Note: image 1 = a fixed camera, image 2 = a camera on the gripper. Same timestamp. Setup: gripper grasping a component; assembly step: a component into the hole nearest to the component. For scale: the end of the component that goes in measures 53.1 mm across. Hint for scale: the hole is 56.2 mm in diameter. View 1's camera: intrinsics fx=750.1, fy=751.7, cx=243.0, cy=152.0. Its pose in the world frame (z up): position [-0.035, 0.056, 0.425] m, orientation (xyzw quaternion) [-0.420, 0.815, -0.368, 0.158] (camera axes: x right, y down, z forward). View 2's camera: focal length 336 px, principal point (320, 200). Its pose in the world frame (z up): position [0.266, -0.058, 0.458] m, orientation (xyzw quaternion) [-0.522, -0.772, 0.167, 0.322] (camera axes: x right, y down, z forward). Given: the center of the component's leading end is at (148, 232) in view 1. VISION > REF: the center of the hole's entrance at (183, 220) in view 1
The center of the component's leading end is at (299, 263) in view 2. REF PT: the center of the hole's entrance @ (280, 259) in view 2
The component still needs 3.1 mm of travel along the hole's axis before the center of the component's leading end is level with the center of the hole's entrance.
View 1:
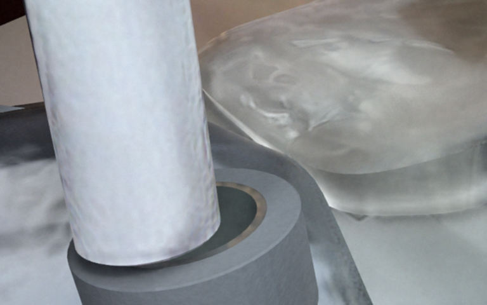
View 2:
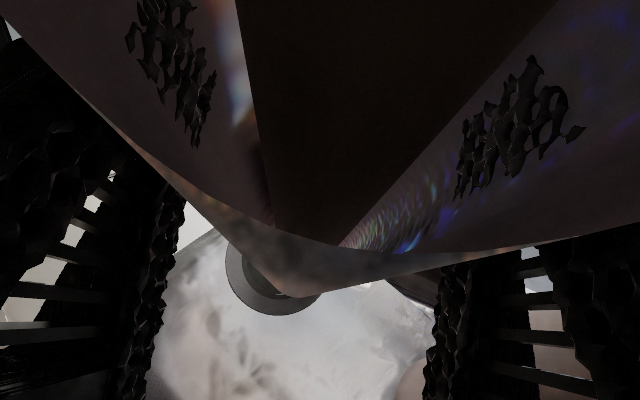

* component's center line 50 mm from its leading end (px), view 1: (125, 99)
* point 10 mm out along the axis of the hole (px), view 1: (177, 197)
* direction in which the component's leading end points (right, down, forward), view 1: [0.12, 0.94, 0.33]
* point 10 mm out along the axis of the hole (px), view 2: (281, 258)
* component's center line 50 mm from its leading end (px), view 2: (301, 256)
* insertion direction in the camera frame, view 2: [-0.19, 0.25, 0.95]
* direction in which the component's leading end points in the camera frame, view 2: [-0.09, 0.29, 0.95]
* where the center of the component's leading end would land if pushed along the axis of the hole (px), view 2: (298, 264)
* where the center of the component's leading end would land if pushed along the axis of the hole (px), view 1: (150, 240)

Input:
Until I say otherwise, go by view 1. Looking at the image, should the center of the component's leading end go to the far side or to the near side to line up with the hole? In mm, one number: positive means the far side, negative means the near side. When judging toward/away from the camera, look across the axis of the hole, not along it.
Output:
8

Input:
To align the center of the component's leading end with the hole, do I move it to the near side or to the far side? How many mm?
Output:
far side, 8 mm

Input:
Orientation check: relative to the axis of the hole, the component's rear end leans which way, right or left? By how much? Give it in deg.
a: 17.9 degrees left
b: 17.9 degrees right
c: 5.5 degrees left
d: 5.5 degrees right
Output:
d

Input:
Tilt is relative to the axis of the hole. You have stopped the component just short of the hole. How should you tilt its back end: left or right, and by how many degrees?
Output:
Left, 5.5°

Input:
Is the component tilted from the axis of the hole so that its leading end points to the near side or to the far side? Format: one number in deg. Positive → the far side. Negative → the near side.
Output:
-2.8

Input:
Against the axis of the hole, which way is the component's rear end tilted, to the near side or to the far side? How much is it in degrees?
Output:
far side, 2.8 degrees
